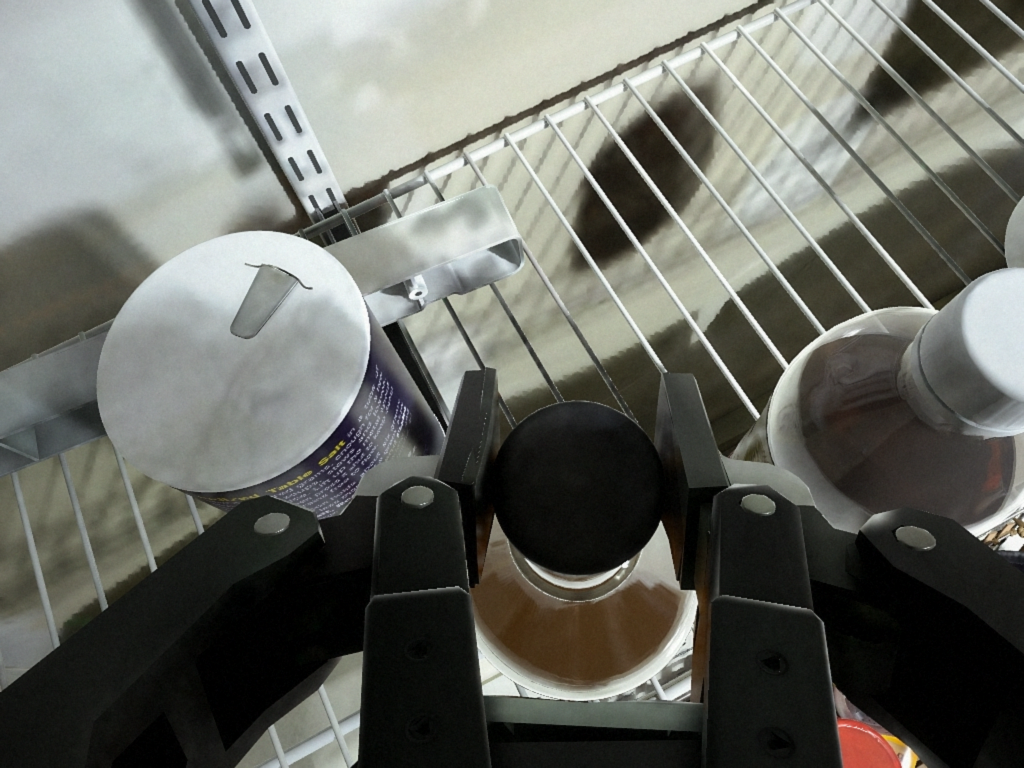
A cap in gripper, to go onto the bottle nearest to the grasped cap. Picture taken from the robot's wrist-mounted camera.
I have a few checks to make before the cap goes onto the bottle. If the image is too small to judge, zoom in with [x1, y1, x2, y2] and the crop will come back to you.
[490, 330, 750, 590]
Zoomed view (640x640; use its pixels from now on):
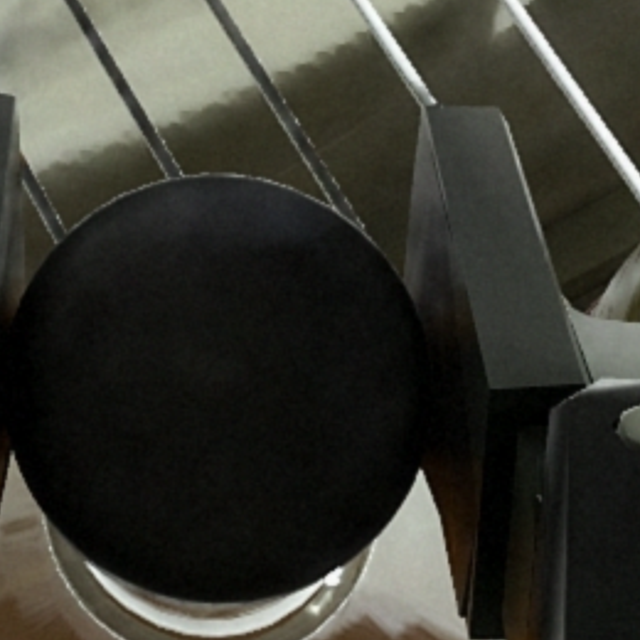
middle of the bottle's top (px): (209, 465)
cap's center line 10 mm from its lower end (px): (216, 383)

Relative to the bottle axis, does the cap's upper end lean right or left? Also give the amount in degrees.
right, 1°

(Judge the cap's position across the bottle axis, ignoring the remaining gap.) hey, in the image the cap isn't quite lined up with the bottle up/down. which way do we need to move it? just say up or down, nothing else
down

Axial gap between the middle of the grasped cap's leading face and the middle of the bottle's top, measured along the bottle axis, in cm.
Hard to tell when looking along the axis: roughly 0.70 to 2.30 cm. A look from the side would help.
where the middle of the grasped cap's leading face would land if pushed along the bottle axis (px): (212, 439)
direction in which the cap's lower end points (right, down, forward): [0.06, 0.26, 0.96]
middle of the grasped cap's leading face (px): (212, 400)
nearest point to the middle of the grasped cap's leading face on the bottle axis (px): (209, 428)

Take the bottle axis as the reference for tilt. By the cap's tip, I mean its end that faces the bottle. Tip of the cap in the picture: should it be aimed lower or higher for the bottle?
lower
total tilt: 7°
